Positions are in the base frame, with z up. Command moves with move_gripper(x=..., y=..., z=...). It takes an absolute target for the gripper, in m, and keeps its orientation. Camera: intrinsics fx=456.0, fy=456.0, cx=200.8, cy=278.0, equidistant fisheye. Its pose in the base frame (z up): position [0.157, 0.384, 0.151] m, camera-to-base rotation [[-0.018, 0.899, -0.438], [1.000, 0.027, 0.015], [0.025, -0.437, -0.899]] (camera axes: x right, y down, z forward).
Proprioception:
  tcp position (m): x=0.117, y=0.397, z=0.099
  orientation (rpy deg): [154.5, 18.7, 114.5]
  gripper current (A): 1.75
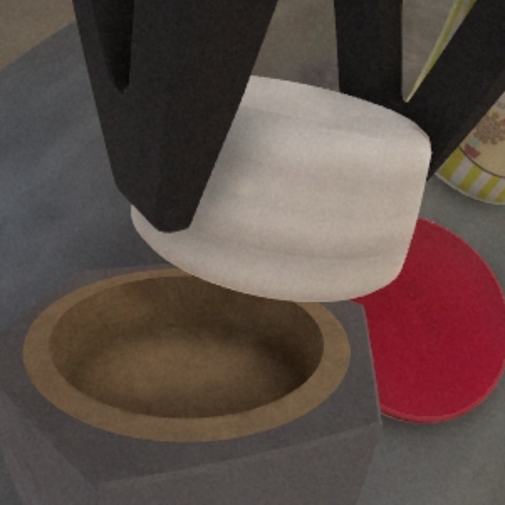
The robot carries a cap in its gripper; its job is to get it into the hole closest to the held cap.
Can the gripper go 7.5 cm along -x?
move_gripper(x=0.042, y=0.397, z=0.099)
